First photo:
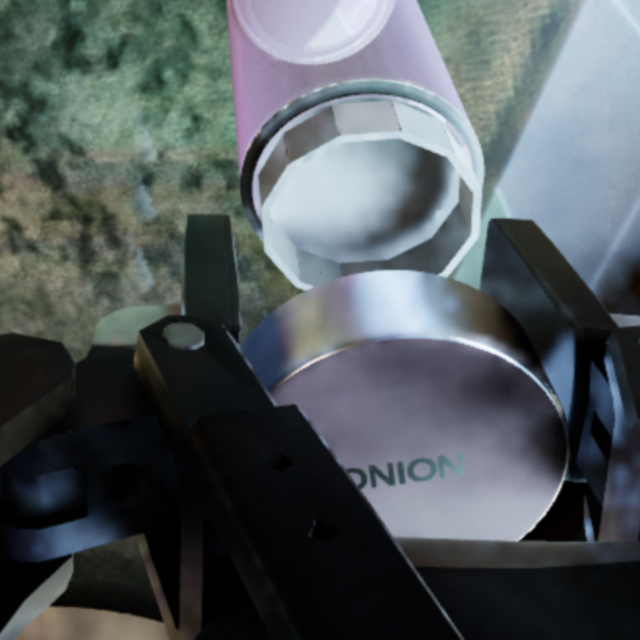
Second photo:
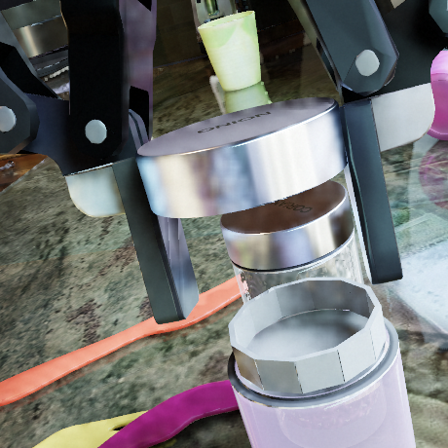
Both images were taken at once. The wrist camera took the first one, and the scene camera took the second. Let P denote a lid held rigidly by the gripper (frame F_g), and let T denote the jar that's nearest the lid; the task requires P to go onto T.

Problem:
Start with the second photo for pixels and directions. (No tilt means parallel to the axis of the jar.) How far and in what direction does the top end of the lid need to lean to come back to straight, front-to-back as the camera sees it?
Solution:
6° toward the camera
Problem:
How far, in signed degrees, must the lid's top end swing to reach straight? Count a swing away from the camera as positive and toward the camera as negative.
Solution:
-6°
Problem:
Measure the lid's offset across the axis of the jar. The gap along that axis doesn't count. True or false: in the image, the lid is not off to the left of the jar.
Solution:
False
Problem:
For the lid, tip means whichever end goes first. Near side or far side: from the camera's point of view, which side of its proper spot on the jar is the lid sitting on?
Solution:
Near side
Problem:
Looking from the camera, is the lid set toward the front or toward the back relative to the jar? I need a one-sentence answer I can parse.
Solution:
It is set toward the front.
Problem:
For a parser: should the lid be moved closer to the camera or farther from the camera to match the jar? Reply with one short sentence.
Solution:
It should be moved farther from the camera.
